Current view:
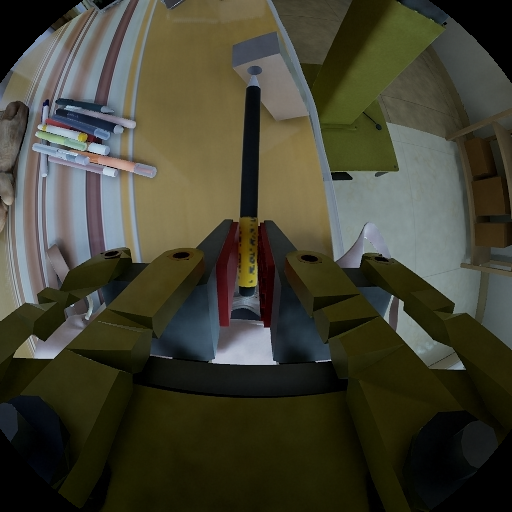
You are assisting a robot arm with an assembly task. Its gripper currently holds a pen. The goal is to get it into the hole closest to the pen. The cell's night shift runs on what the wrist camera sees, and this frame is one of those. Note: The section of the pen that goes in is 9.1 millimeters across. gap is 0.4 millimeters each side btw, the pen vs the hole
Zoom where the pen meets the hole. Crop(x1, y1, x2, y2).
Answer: crop(200, 30, 300, 130)
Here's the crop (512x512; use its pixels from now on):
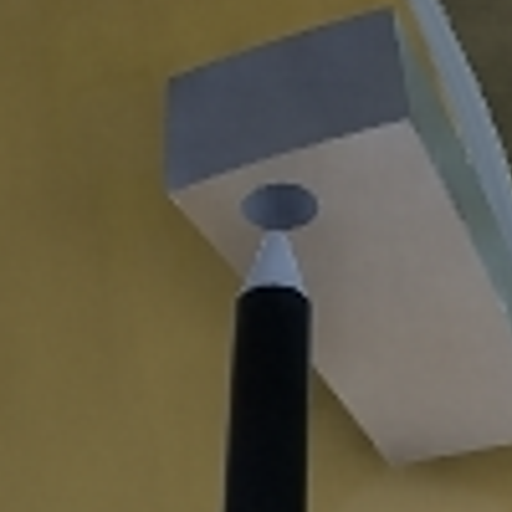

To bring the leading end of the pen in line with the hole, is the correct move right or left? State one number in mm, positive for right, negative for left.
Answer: 0.6

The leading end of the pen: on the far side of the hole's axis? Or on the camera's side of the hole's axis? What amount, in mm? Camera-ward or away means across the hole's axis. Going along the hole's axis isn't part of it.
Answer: Camera's side, 3.2 mm

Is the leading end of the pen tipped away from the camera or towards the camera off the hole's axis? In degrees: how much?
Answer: 0 degrees

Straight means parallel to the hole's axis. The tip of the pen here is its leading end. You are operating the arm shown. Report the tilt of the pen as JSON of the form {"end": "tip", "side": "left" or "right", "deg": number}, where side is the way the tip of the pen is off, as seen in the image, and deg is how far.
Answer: {"end": "tip", "side": "right", "deg": 4}

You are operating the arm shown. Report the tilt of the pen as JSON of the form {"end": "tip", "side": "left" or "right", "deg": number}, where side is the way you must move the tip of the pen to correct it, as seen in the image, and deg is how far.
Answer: {"end": "tip", "side": "left", "deg": 4}
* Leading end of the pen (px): (276, 231)
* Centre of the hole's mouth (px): (280, 207)
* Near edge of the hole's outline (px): (278, 183)
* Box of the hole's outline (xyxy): [241, 183, 318, 230]
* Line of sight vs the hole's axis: 45 degrees
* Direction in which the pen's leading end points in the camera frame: [0.03, -1.00, -0.09]
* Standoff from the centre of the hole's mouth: 7.8 mm
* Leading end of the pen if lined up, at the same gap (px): (282, 246)
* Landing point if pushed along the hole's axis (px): (274, 192)
